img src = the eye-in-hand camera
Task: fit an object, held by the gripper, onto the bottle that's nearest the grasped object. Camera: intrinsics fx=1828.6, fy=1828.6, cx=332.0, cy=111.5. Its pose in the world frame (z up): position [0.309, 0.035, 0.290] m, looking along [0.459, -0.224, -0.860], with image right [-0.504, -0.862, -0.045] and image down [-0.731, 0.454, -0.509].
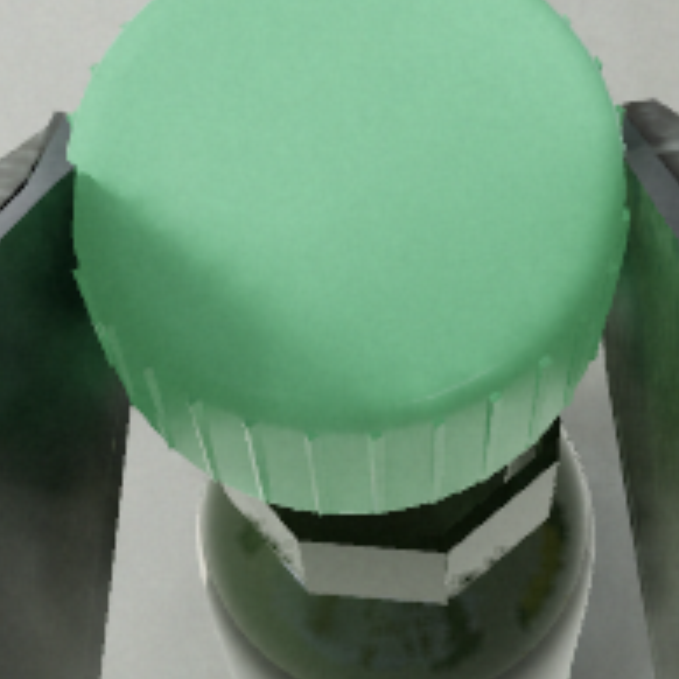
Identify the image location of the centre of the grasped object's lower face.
x=350, y=267
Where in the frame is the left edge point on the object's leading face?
x=93, y=282
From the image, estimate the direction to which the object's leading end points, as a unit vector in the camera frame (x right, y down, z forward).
[0.04, 0.48, 0.87]
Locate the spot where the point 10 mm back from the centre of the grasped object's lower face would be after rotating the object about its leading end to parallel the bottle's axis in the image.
x=345, y=201
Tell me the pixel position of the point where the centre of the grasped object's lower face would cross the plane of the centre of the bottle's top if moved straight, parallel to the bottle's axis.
x=361, y=400
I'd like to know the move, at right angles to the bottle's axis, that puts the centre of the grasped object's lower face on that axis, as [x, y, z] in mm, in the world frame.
[0.6, -2.9, 0.0]
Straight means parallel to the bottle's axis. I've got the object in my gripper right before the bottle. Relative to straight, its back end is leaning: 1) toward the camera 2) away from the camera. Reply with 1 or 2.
1
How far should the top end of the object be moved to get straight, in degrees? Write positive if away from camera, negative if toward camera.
+2°
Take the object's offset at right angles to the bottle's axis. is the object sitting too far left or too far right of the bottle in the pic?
too far left
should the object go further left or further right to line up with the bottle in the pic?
further right
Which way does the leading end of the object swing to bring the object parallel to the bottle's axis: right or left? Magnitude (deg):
0°
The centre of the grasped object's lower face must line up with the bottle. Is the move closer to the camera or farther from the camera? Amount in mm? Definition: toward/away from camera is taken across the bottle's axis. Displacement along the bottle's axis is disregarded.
2 mm farther
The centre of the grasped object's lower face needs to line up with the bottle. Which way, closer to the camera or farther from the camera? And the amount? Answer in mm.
2 mm farther
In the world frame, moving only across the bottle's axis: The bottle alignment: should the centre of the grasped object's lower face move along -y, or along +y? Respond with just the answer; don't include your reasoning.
-y
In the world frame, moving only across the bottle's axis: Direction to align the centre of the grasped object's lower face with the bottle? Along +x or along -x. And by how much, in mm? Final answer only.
1 mm +x
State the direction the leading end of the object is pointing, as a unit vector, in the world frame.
[0.03, -0.01, -1.00]
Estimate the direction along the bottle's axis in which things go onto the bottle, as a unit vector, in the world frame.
[0.00, 0.00, -1.00]
